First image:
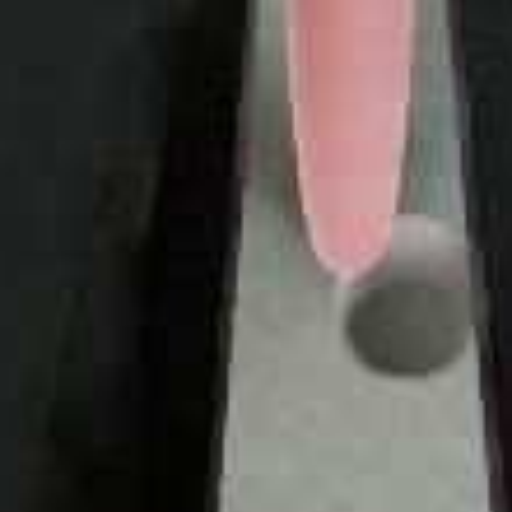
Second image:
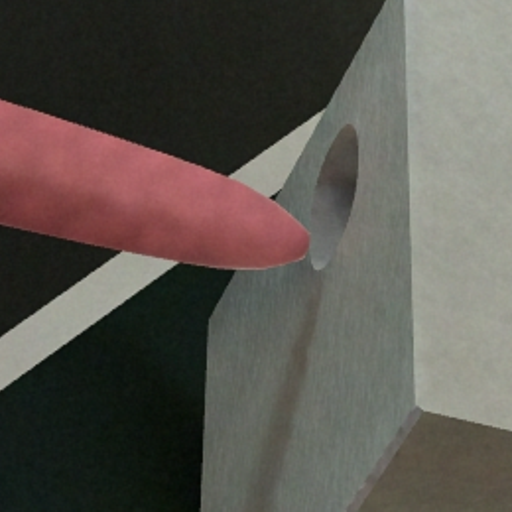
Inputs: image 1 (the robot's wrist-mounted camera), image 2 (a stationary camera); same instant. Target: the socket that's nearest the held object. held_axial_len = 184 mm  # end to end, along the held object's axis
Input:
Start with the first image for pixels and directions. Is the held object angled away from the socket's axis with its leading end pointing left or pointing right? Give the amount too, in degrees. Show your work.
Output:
Leading end at [349, 263]
30 mm back along its center line: [349, 74]
If it were straight, that would be at [346, 67]
The difference has a component of 3.0 px right
At about 10.44 px/mm, that's 3.0 / 10.44 = 0.3 mm
Its rear end leans asin(0.3 / 30) = 1° that way, so its leading end points left
Final answer: 1° left

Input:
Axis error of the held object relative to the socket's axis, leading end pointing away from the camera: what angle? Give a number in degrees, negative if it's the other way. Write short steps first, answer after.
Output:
If it were straight, the held object would be seen about 27° from end-on
It's seen about 26° from end-on
Its rear end leans 27 - 26 = 1° closer to the camera, so its leading end points farther from the camera
Final answer: 1

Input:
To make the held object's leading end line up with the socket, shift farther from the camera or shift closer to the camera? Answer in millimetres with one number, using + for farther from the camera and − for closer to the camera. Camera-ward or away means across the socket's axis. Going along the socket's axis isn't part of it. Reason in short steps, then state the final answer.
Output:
The first image: leading end at [349, 263], socket at [406, 293]
The second image: leading end at [305, 245], socket at [333, 196]
Let g be the gap along the axis, d the offset away from the first image's camera, and s the offset to the right in the first image
s ≈ -5.9 mm
In the first image it looks 2.1 mm out along the axis: 0.44 g + 0.9 d + 0.03 s = 2.1
In the second image it looks 1.4 mm out along the axis: 0.96 g + 0.19 d + 0.19 s = 1.4
Solving: g = 2.4 mm, d = 1.4 mm
Final answer: -1.4
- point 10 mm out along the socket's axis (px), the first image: [407, 231]
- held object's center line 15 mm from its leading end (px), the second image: [155, 205]
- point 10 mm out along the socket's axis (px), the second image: [235, 171]
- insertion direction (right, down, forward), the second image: [0.92, 0.26, 0.28]
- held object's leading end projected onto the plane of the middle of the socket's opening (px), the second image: [328, 251]
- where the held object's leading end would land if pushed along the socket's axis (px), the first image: [349, 277]

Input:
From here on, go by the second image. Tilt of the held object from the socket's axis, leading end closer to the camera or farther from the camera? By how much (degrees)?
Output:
0°
